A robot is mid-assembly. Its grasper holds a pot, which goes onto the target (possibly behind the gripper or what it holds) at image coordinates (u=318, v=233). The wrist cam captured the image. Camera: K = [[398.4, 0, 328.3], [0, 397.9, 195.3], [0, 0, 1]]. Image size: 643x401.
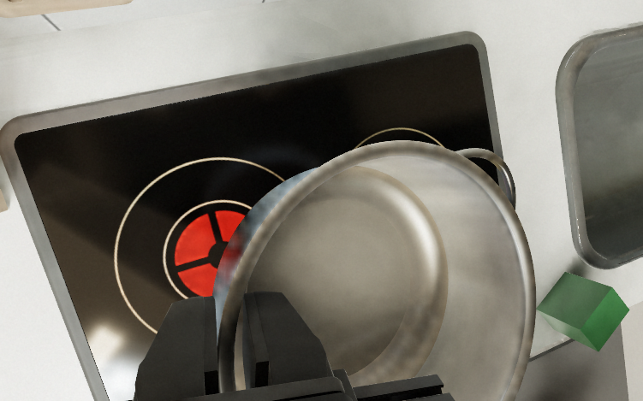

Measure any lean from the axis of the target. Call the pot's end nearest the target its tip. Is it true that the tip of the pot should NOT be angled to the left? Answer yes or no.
yes
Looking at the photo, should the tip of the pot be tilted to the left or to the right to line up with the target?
To the right.
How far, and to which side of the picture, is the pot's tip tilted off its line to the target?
8.1° to the left
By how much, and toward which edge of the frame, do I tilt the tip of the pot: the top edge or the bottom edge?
3.9° toward the top edge
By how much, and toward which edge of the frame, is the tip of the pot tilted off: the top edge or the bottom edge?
3.9° toward the bottom edge
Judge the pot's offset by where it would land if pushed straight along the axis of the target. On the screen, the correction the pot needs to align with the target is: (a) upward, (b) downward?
(a) upward
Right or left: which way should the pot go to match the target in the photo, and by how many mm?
Right, 10 mm
